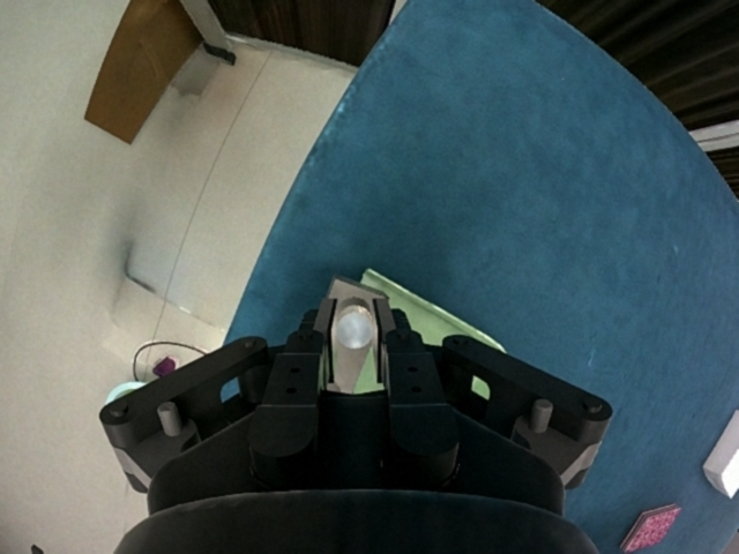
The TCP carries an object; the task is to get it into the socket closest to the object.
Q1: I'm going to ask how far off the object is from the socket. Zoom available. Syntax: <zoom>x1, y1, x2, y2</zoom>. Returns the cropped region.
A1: <zoom>270, 240, 390, 360</zoom>
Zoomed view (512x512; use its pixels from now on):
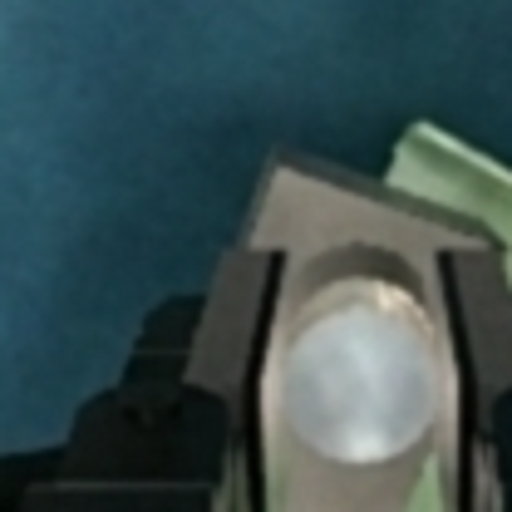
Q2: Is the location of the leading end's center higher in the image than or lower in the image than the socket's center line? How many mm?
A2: Higher, 2.9 mm
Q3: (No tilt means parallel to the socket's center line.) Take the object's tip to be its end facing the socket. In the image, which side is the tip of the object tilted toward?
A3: Right
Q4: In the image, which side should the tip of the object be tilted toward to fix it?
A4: Left
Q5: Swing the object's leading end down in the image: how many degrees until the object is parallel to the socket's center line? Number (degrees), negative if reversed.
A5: 0
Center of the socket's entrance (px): (357, 319)
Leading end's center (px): (359, 349)
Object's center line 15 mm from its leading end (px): (359, 384)
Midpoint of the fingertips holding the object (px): (362, 362)
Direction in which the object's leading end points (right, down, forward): [-0.04, -0.10, 0.99]
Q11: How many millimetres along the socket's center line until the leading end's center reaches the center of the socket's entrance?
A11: Unclear from nearly end-on: roughly 16 to 36 mm. A look from the side would settle it.
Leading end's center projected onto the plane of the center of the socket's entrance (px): (344, 297)
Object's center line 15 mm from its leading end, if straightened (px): (368, 383)
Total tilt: 3 degrees
